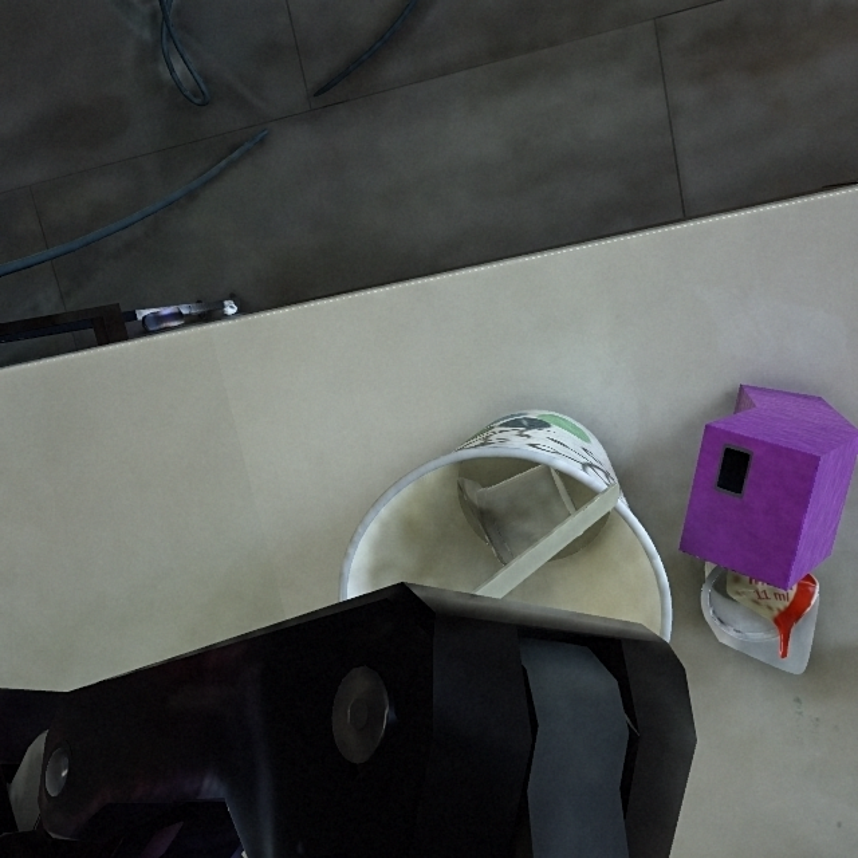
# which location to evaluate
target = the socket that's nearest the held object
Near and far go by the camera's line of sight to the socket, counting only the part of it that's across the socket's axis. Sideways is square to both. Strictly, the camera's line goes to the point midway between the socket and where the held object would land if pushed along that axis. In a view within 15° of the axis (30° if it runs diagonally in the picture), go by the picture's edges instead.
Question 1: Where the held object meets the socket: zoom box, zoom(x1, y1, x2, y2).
zoom(560, 400, 850, 690)
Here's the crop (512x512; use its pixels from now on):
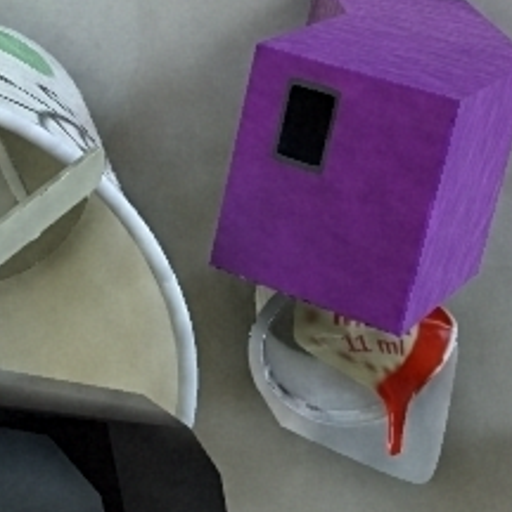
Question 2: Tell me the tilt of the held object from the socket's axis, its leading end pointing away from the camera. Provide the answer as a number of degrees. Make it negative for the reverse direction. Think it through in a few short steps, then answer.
Leading end at [100, 162]
20 mm back along its center line: [27, 220]
If it were straight, that would be at [24, 193]
The difference has a component of 10.2 px away from the camera
At about 6.45 px/mm, that's 10.2 / 6.45 = 1.6 mm
Its tail end leans asin(1.6 / 20) = 5° that way, so its leading end points towards the camera
So: -5
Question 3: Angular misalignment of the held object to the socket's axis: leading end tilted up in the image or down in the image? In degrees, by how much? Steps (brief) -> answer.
Leading end at [100, 162]
20 mm back along its center line: [27, 220]
If it were straight, that would be at [24, 193]
The difference has a component of 25.8 px down in the image
At about 7.86 px/mm, that's 25.8 / 7.86 = 3.3 mm
Its tail end leans asin(3.3 / 20) = 9° that way, so its leading end points up in the image
So: up, 9 deg
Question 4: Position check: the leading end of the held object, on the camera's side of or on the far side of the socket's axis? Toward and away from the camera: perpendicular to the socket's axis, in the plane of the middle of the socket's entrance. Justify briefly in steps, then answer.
Leading end at [100, 162], socket at [305, 125]
Gap along the axis ≈ 48.9 mm
Pushed straight in, it lands at [248, 103]
Its miss has a component of 41.4 px away from the camera
Scale that way ≈ 5.89 px/mm
Offset = 41.4 / 5.89 = 7.0 mm
So: far side
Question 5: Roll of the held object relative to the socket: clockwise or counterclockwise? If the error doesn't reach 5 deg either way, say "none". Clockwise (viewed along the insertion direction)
none
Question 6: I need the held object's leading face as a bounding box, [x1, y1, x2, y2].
[95, 142, 106, 182]
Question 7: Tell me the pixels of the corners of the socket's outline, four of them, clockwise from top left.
[291, 83], [335, 96], [319, 167], [276, 153]
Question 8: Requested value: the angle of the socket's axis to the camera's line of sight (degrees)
24 deg
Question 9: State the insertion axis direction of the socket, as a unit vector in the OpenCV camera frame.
[0.65, -0.14, 0.74]
